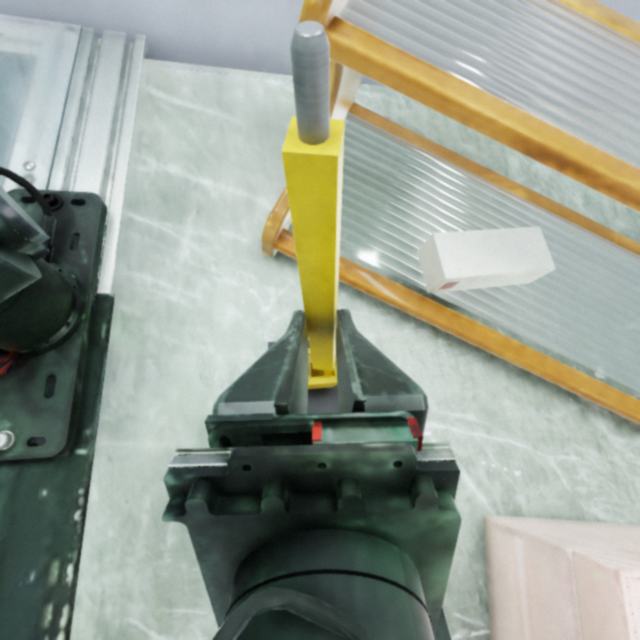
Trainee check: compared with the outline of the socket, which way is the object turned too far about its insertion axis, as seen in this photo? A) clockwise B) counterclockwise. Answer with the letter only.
A

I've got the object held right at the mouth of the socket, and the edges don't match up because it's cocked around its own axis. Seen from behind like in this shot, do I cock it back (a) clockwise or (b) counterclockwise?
b

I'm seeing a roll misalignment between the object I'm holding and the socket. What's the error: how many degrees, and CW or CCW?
14.6° CW

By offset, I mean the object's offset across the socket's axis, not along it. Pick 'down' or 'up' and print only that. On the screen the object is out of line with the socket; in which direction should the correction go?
down

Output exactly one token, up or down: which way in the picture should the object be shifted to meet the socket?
down

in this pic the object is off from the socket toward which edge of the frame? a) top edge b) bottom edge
a

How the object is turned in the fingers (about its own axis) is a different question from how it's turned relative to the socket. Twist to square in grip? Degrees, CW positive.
-9.8°

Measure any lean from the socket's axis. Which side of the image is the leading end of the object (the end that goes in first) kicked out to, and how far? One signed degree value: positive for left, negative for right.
-11.1°

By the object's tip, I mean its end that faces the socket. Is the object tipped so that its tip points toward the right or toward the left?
Its tip points toward the right.

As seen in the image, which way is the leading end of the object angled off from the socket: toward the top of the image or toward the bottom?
bottom

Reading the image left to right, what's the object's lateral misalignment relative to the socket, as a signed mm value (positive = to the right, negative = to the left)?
+1 mm

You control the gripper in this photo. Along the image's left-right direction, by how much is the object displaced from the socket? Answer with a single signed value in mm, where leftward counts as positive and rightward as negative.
-1 mm
